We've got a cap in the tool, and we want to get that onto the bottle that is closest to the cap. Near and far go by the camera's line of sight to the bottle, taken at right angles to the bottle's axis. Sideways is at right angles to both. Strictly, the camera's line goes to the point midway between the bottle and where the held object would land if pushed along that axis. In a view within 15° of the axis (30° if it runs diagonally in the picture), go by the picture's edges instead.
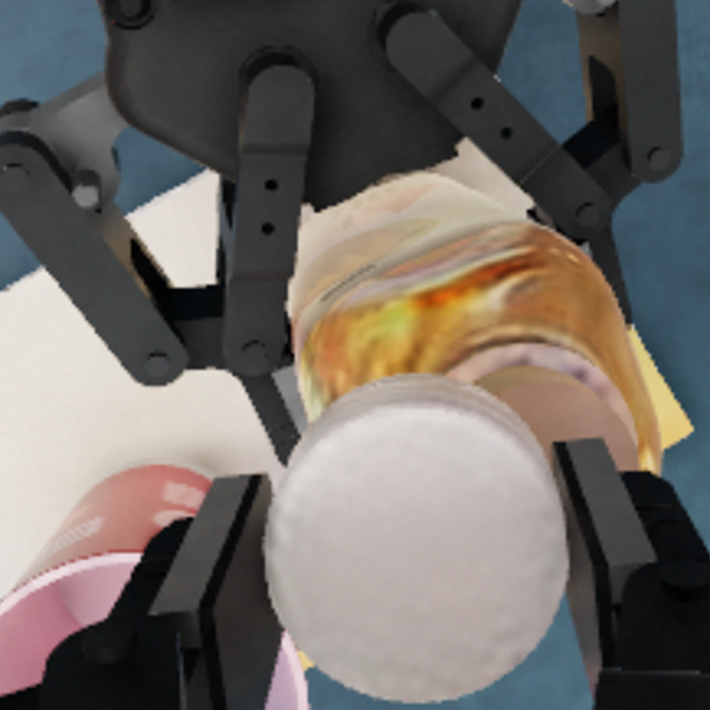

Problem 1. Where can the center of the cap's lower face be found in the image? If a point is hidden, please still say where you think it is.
[418, 508]

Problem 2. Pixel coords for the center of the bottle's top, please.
[539, 489]

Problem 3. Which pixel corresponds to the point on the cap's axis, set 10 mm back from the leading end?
[417, 536]

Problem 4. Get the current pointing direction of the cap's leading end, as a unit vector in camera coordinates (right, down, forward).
[-0.01, -0.06, 1.00]

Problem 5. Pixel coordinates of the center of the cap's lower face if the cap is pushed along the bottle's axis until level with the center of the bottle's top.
[413, 494]

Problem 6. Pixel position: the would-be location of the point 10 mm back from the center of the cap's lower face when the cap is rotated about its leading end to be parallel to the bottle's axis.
[428, 538]

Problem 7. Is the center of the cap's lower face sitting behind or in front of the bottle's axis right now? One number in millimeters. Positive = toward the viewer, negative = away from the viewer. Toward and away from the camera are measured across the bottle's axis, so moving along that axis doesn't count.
8.6

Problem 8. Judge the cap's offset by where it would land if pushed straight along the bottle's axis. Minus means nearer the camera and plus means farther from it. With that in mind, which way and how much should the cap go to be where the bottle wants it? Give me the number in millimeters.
+8.6 mm

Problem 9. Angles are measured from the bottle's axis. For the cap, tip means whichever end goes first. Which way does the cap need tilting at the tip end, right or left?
Left

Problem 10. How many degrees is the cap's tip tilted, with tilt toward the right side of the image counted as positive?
7°

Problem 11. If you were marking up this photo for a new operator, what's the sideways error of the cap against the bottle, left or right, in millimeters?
Left, 16.7 mm

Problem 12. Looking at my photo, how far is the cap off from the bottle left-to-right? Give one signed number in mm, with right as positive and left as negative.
-16.7 mm
